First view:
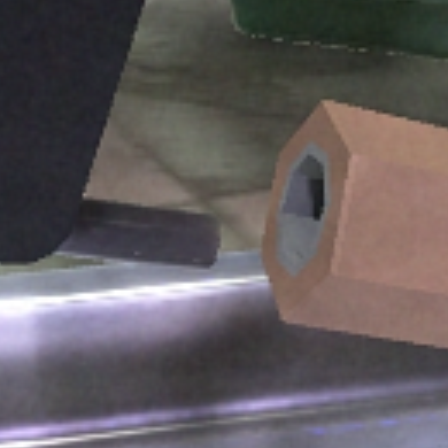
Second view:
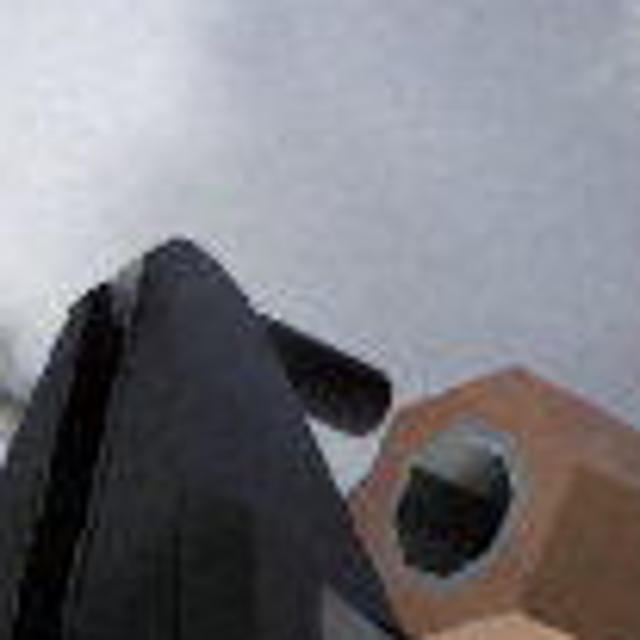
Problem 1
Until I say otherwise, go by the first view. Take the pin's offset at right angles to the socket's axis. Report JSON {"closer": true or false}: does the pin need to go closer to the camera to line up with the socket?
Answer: {"closer": true}
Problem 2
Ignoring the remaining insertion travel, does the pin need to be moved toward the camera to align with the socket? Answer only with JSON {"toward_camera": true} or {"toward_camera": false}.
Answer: {"toward_camera": true}
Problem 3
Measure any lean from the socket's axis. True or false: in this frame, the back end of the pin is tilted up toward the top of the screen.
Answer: False
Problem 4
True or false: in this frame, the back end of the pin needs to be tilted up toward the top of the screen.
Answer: True
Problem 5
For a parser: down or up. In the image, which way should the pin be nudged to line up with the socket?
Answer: up
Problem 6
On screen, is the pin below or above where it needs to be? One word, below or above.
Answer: below
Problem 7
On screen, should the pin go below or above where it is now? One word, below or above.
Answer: above
